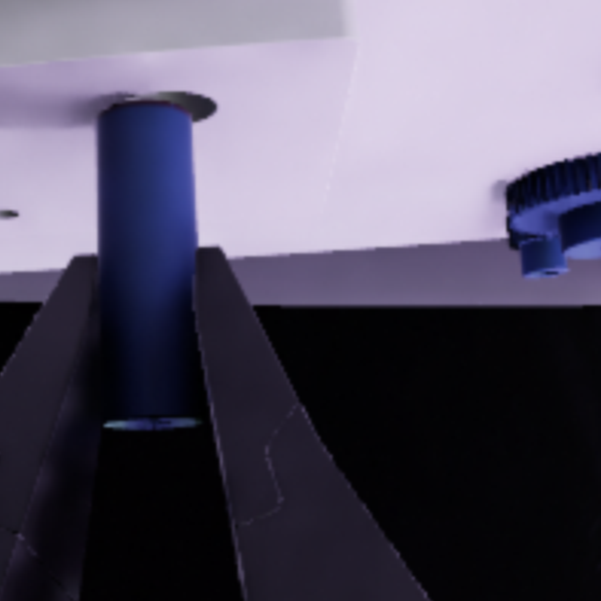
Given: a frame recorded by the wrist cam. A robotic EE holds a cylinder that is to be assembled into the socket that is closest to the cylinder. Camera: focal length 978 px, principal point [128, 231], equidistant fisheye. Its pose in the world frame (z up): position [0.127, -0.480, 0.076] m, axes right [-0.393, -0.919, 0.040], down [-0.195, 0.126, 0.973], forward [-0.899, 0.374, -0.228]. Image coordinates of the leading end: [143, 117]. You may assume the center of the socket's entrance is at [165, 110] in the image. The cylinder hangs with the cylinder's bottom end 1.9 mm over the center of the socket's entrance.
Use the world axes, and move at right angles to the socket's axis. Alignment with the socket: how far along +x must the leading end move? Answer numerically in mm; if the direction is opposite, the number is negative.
-3.7
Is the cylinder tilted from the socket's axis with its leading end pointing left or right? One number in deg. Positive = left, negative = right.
-0.5
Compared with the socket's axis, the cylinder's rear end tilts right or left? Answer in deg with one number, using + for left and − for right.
0.5
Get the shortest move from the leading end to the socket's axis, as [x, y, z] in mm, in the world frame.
[-3.7, -2.6, 0.0]
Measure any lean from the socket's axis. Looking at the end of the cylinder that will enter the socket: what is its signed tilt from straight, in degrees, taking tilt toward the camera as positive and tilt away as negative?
-3.7°
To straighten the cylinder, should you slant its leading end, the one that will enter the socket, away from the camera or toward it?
toward
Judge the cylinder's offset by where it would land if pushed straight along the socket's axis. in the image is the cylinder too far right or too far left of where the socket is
too far left
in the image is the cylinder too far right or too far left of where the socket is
too far left
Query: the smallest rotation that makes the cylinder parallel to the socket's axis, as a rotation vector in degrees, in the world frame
[-1, -4, 0]
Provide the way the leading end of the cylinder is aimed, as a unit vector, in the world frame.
[-0.06, 0.01, -1.00]
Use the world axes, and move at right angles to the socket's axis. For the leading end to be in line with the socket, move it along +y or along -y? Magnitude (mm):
2.6 mm -y
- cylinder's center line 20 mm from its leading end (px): [147, 236]
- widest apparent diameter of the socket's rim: 102 px
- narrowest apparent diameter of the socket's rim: 35 px
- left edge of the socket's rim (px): [114, 113]
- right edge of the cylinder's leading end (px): [191, 115]
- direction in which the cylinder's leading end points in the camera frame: [-0.03, -0.96, 0.29]
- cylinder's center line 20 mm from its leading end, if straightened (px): [149, 238]
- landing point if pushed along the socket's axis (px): [142, 106]
